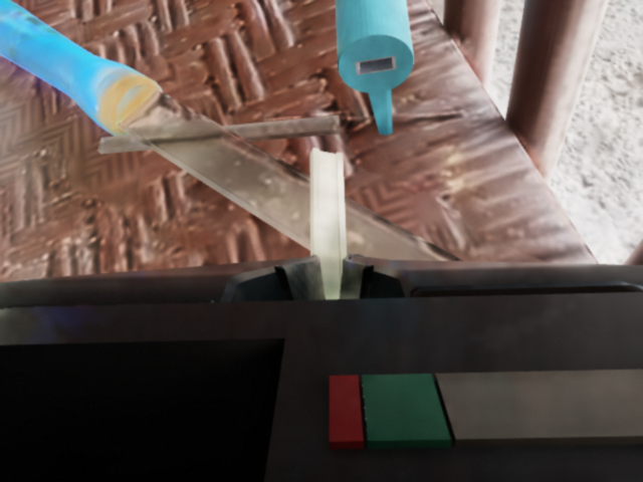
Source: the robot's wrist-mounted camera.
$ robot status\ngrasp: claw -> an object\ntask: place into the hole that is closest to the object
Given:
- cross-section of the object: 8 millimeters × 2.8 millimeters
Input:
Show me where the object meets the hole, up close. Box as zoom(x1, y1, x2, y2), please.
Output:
zoom(160, 0, 440, 280)
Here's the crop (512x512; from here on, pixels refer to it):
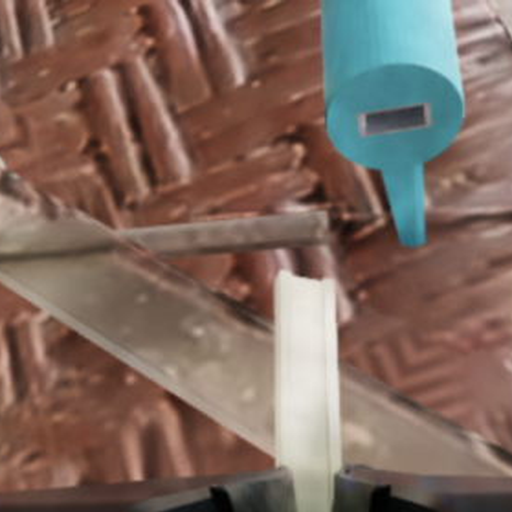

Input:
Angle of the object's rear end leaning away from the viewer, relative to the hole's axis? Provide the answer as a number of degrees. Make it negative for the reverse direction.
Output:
2

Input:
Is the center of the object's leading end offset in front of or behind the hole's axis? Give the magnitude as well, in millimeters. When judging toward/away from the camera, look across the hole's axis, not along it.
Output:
behind, 3.6 mm

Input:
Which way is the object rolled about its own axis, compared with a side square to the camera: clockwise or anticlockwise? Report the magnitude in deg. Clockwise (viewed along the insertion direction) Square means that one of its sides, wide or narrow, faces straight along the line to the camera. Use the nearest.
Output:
clockwise, 19°

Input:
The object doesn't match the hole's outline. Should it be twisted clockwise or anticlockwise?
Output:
anticlockwise

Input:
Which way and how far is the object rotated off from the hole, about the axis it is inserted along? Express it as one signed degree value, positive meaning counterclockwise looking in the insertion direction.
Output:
-29°
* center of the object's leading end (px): (304, 280)
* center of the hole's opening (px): (394, 120)
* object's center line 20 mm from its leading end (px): (307, 403)
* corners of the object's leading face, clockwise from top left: (280, 269), (334, 279), (327, 291), (274, 281)
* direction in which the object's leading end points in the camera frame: [-0.01, -0.89, 0.46]
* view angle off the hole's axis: 42°
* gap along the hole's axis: 26.7 mm
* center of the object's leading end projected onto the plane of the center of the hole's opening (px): (301, 144)
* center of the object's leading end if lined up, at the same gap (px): (406, 257)
